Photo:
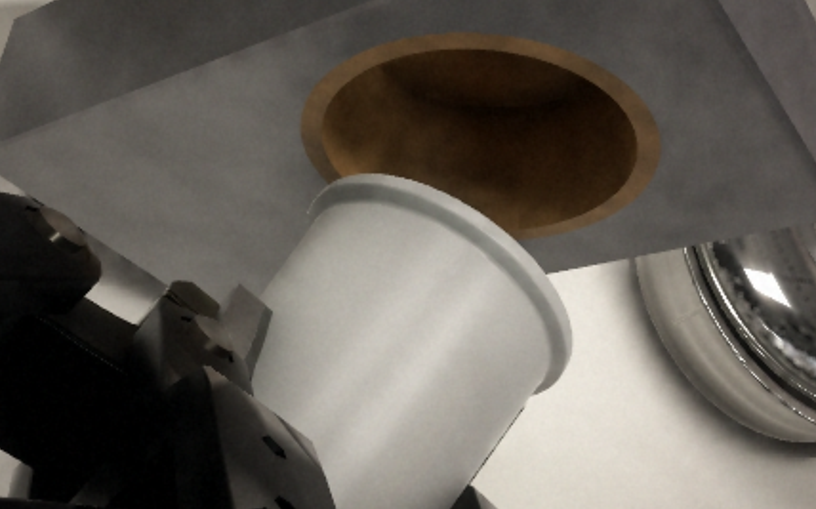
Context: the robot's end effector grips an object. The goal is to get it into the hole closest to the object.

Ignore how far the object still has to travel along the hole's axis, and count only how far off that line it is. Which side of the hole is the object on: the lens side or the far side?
the far side

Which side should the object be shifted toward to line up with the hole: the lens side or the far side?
the lens side

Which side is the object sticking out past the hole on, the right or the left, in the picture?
left

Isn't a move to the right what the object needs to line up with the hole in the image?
Yes

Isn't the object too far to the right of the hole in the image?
No

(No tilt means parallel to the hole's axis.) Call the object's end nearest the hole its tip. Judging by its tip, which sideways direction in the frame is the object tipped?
Right

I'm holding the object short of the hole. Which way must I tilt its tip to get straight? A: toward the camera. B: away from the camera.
A
